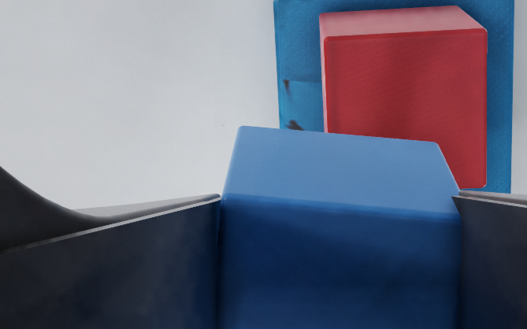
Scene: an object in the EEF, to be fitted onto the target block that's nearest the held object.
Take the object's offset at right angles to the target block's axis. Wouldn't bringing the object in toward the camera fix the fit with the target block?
Yes

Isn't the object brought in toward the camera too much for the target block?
No

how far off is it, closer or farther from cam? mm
farther, 5 mm

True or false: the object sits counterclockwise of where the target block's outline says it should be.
False.

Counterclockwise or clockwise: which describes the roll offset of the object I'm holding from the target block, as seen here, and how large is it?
Clockwise, 8°.

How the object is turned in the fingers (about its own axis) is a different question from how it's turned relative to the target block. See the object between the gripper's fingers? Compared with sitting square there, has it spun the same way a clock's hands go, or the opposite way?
It has spun the same way as a clock's hands, by 6°.

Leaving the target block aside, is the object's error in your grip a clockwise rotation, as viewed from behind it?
Yes

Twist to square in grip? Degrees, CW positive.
-6°

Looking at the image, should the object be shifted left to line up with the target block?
No

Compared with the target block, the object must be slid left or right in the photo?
Right

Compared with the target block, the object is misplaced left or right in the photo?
Left
